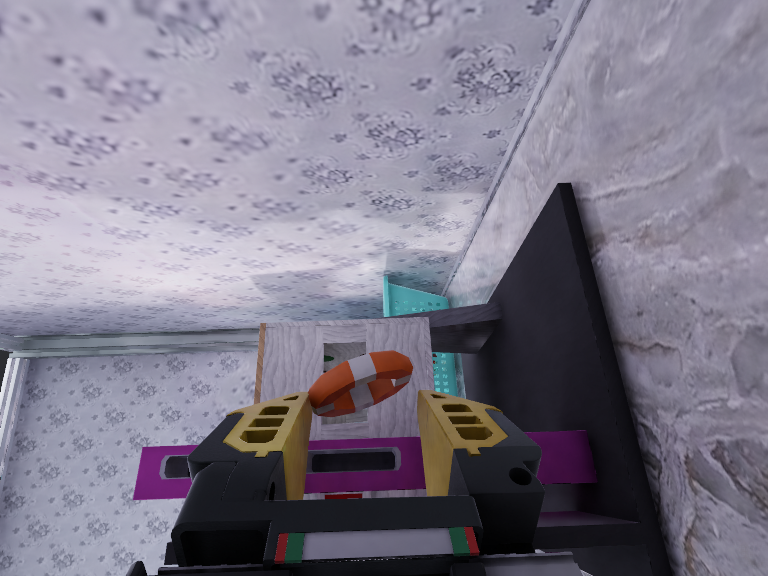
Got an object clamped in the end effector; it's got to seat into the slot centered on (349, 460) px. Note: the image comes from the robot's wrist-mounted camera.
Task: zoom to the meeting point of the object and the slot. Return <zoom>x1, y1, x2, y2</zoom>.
<zoom>280, 300, 470, 490</zoom>
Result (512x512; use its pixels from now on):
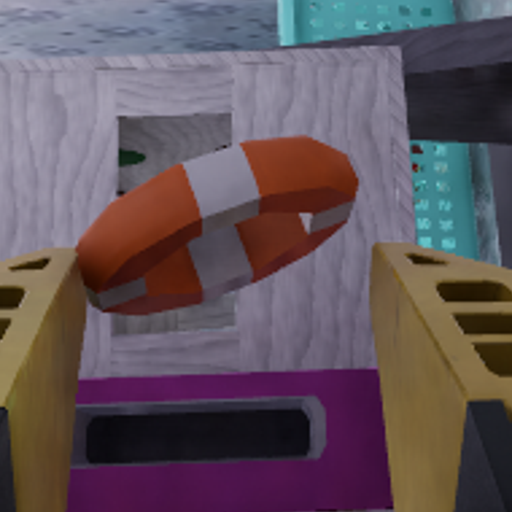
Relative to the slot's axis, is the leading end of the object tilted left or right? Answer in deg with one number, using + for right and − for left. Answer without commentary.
-3
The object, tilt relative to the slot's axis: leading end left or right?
left
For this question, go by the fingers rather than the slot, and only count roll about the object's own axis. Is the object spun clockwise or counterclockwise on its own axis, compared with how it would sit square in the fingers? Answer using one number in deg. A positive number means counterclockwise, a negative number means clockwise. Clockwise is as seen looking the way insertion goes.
+20
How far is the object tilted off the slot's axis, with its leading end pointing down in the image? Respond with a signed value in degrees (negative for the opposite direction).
+7
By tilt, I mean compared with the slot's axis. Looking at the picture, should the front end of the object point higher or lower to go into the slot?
higher
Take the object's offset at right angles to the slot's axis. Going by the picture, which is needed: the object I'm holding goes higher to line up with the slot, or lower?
lower
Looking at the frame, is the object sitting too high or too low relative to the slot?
Too high
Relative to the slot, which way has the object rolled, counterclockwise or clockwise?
counterclockwise
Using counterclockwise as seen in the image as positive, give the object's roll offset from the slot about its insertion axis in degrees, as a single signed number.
19
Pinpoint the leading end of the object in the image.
(218, 272)
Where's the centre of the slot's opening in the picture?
(187, 431)
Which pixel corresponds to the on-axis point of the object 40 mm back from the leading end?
(220, 191)
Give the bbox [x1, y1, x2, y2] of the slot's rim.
[61, 398, 314, 465]
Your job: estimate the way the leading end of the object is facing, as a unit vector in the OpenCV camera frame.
[-0.05, 0.53, 0.85]
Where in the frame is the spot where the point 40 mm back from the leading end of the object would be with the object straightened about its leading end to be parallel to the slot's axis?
(204, 225)
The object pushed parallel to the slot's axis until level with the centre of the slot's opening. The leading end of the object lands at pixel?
(225, 292)
